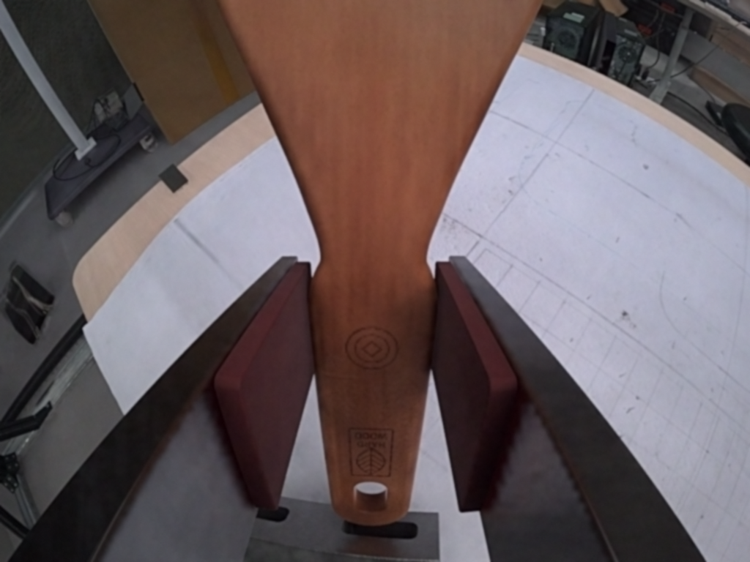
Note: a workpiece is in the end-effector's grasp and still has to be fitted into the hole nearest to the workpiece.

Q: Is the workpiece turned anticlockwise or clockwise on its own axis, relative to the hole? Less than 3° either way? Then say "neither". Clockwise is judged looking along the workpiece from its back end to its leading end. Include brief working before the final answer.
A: Across its leading end, its midline runs from (353, 517) to (387, 518)
Matched to the hole, that would run from (353, 515) to (387, 519)
So it's rolled about 6° anticlockwise
Final answer: Anticlockwise
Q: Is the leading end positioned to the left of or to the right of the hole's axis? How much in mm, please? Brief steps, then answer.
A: Leading end at (370, 517), hole at (379, 528)
Gap along the axis ≈ 3.2 mm
Pushed straight in, it lands at (370, 524)
Its miss has a component of 9.3 px to the left
Scale that way ≈ 2.88 px/mm
Offset = 9.3 / 2.88 = 3.2 mm
Final answer: Left, 3.2 mm
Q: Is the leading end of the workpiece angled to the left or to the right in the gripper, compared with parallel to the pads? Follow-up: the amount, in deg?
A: Left, 1°
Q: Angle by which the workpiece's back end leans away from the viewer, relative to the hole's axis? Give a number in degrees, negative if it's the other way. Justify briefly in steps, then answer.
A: If it were straight, the workpiece would be seen about 50° from end-on
It's seen about 27° from end-on
Its back end leans 50 - 27 = 23° toward the viewer, so its leading end points away from the viewer
Final answer: -23
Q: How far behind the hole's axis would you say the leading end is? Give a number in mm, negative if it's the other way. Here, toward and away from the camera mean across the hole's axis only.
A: 2.3
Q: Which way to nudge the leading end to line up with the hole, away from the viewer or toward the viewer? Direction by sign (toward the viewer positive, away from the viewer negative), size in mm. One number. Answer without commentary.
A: 2.3
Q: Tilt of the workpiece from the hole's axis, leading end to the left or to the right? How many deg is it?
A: 0°
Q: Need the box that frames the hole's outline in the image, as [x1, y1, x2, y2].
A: [339, 516, 418, 539]
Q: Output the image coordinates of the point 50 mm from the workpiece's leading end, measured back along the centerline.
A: (371, 427)
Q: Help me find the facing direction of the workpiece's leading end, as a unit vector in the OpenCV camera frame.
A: [-0.01, 0.90, 0.43]
